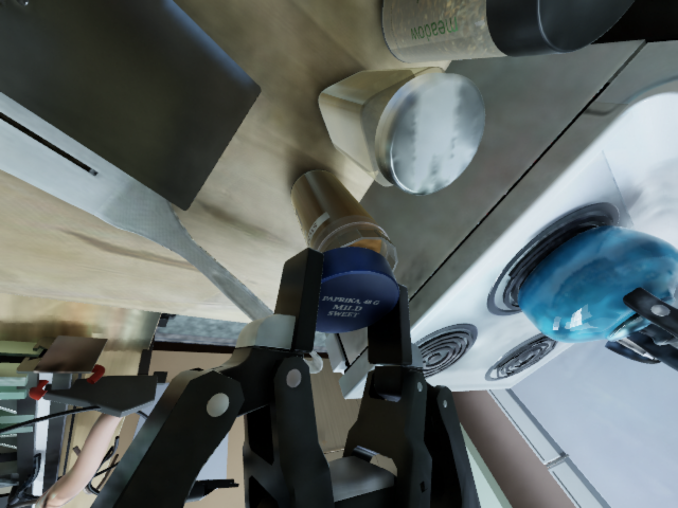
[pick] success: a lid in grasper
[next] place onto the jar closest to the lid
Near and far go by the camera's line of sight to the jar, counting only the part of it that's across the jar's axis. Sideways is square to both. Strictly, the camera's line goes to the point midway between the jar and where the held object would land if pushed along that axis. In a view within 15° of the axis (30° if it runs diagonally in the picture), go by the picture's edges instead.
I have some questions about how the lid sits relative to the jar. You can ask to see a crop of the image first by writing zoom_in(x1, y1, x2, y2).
zoom_in(220, 170, 420, 370)
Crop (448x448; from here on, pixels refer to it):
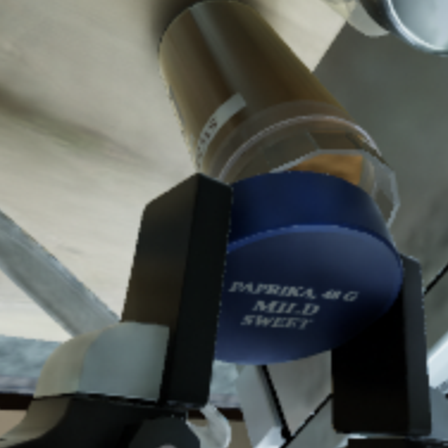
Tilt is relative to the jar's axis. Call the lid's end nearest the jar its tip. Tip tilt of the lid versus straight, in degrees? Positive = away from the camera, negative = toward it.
-3°
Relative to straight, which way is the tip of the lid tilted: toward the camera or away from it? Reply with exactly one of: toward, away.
toward
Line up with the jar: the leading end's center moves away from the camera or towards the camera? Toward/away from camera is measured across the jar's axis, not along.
away
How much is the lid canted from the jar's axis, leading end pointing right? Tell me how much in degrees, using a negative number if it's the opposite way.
9
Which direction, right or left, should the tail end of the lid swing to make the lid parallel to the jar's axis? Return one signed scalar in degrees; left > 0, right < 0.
-9
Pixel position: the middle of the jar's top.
(317, 224)
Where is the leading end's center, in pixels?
(275, 253)
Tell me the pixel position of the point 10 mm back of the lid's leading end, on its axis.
(284, 291)
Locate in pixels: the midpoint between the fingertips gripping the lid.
(292, 225)
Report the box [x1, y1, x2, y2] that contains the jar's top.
[231, 148, 398, 288]
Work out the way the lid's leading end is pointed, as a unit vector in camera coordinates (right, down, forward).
[-0.17, -0.68, 0.72]
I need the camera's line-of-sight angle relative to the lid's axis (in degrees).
51
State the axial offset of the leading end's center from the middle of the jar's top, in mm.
7
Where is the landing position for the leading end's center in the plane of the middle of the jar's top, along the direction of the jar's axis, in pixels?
(266, 233)
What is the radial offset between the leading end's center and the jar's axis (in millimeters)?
13
